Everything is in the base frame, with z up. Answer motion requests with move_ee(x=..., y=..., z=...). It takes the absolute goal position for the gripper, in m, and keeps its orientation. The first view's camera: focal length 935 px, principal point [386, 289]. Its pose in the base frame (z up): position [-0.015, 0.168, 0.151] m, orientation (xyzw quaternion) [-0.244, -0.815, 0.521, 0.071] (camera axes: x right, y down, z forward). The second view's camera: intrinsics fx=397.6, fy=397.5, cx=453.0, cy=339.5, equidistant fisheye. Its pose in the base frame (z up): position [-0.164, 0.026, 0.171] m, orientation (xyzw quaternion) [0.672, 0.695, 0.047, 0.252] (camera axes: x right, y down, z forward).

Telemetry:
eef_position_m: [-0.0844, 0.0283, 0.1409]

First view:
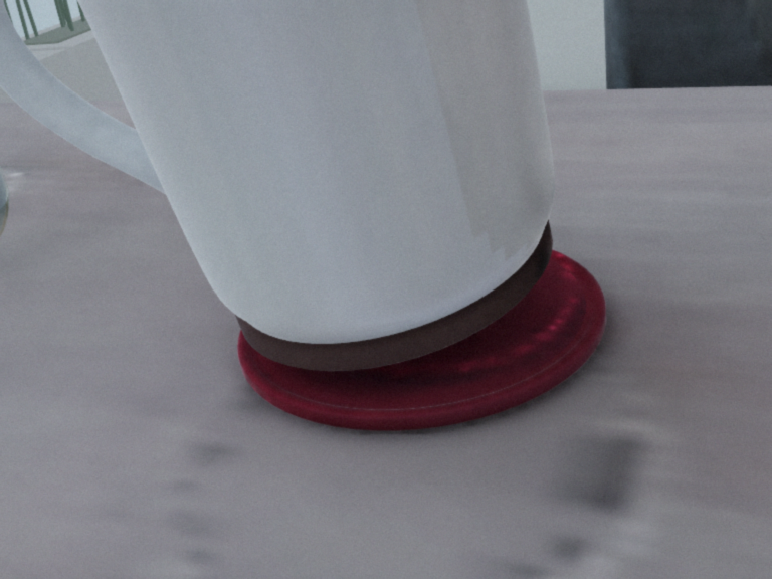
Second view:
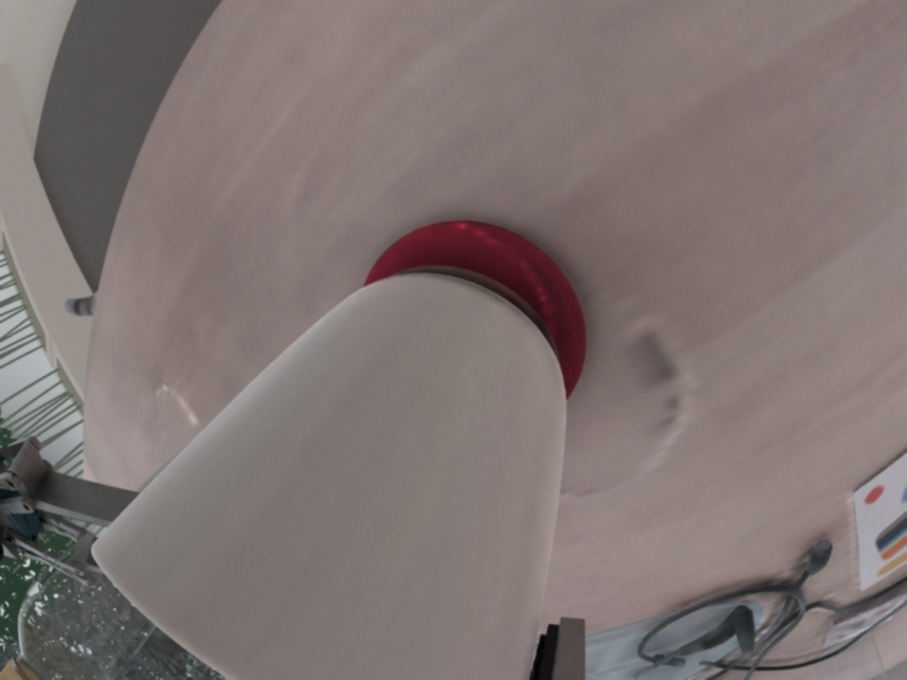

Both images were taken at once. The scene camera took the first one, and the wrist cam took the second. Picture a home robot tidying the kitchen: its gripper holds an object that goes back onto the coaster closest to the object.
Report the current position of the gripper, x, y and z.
[-0.0844, 0.0283, 0.1409]
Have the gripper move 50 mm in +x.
move_ee(x=-0.0344, y=0.0283, z=0.1409)
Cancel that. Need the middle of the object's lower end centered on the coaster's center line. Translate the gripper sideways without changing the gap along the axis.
move_ee(x=-0.0886, y=0.0301, z=0.1409)
